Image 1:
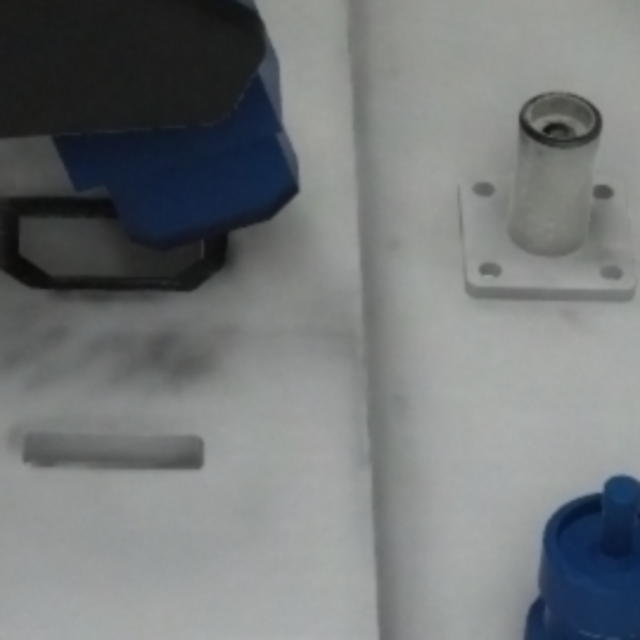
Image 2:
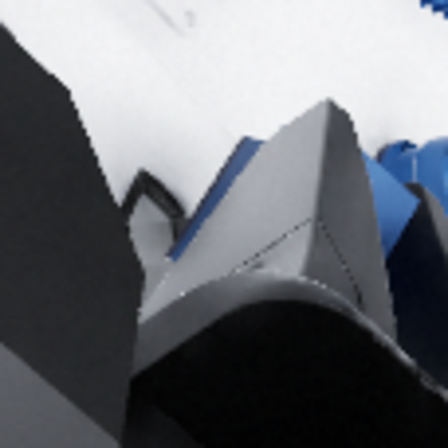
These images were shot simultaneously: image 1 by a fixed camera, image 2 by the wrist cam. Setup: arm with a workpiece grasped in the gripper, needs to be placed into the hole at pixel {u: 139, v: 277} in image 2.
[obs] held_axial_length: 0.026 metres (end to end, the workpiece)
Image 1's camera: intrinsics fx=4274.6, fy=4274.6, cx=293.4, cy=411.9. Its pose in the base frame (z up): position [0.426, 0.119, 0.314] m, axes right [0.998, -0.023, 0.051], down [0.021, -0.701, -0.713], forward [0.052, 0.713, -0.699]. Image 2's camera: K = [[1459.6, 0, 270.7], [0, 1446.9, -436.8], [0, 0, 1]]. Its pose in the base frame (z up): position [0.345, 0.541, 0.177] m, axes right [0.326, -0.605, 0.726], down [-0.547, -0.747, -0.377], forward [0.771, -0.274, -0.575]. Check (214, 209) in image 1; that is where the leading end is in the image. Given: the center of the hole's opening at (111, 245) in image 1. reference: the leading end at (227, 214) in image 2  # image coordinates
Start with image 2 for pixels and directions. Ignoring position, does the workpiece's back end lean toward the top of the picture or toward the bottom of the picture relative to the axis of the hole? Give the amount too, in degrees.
13 deg down
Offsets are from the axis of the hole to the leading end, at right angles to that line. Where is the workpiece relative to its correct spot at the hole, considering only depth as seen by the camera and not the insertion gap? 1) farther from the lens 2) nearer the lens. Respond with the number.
1
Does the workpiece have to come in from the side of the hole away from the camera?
Yes
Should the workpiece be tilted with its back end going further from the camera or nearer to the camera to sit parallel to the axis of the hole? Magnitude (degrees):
18 deg further
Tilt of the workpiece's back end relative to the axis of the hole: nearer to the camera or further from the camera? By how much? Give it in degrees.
18 deg nearer
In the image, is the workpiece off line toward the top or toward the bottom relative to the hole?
Toward the top
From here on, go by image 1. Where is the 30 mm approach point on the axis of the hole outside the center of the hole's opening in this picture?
(117, 11)
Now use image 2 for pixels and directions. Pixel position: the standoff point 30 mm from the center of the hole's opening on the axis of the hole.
(318, 253)
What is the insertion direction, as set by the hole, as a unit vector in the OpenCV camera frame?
[-0.73, 0.38, 0.58]
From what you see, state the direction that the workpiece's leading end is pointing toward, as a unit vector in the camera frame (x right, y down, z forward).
[-0.50, 0.22, 0.84]
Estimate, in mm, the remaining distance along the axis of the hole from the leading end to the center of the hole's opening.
7.9 mm
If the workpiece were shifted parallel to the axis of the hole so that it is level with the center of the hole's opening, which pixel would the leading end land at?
(184, 221)
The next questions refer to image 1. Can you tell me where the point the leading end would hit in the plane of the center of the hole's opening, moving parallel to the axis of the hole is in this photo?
(211, 269)
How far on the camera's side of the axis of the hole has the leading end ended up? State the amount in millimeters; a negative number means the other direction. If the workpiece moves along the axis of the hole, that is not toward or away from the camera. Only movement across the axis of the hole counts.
2.8
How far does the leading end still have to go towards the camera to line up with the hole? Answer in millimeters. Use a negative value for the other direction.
-2.8
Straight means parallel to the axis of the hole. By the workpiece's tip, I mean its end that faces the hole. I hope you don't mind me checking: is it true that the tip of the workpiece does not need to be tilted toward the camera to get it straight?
Yes
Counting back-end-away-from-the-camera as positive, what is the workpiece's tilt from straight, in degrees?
5 degrees
